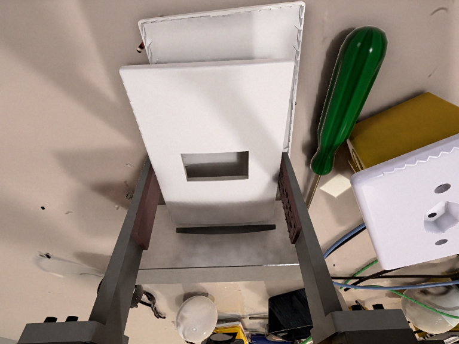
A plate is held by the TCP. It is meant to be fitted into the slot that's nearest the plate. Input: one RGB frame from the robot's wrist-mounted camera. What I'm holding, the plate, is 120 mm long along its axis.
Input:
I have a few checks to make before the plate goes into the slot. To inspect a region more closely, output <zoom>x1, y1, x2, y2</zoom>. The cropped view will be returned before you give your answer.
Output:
<zoom>70, 0, 330, 260</zoom>
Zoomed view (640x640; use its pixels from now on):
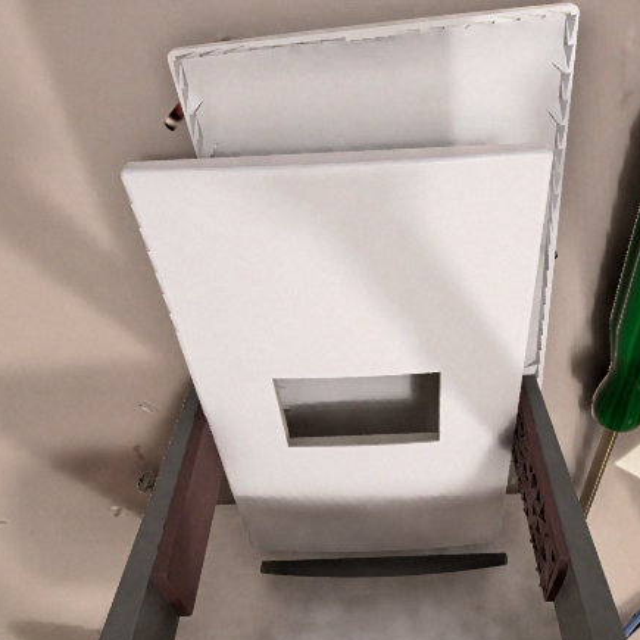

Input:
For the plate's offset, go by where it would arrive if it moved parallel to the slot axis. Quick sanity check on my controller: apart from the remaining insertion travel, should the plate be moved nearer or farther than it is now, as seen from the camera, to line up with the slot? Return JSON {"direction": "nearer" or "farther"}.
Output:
{"direction": "nearer"}

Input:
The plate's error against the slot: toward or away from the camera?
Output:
Away

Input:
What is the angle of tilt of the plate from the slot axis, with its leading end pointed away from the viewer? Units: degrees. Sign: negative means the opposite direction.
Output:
1

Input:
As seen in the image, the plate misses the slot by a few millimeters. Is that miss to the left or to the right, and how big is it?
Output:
To the left, 2 mm

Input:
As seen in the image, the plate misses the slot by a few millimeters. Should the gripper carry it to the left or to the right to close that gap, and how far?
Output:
To the right, 2 mm

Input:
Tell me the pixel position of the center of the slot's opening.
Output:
(383, 566)

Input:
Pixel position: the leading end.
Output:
(375, 544)

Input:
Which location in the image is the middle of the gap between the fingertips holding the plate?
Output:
(364, 410)

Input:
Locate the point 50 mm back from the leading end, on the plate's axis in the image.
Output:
(363, 433)

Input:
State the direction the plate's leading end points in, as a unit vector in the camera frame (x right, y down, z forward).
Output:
[0.04, 0.73, 0.68]

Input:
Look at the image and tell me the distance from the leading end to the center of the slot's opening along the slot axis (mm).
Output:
8 mm

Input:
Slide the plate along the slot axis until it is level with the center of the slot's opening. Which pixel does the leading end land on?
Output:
(376, 557)

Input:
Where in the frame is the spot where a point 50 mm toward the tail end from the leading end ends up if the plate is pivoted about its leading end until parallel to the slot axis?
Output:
(363, 430)

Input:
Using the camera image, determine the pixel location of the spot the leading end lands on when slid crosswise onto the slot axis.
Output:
(382, 552)
